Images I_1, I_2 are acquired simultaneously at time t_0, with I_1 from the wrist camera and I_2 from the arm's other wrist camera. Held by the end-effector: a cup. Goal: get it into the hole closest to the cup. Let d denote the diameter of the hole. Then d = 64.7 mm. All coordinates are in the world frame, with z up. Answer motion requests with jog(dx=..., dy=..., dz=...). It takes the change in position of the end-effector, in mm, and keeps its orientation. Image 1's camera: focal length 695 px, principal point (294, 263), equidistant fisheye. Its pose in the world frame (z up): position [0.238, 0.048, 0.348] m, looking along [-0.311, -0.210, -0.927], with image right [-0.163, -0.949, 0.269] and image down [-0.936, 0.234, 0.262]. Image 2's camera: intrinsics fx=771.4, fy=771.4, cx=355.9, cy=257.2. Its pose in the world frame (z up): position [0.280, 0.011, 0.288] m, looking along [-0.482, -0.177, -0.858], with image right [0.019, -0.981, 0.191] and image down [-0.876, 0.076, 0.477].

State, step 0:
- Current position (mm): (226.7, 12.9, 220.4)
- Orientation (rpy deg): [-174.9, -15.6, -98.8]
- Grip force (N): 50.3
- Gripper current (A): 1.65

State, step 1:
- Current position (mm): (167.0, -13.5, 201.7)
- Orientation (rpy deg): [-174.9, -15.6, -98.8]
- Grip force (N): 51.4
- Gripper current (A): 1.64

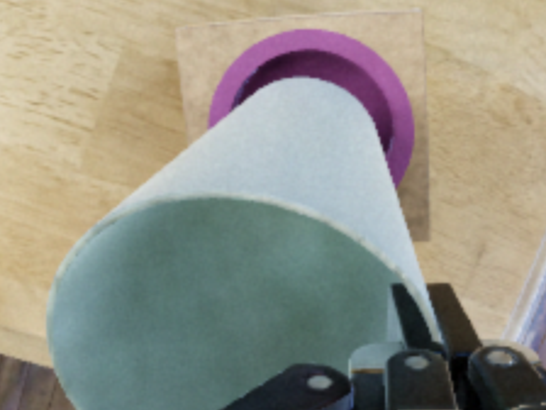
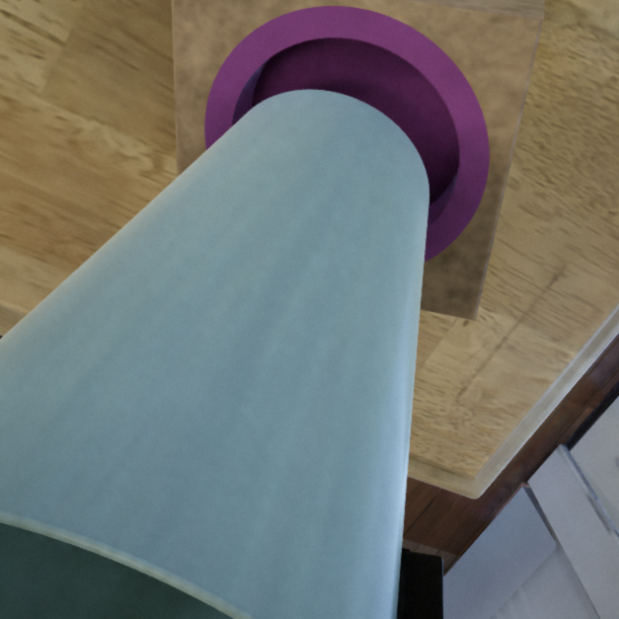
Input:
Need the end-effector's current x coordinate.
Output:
167.0 mm
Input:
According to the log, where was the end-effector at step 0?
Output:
(226.7, 12.9, 220.4)
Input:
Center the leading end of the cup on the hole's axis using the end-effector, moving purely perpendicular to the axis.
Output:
jog(dx=3.4, dy=-1.4, dz=0.8)
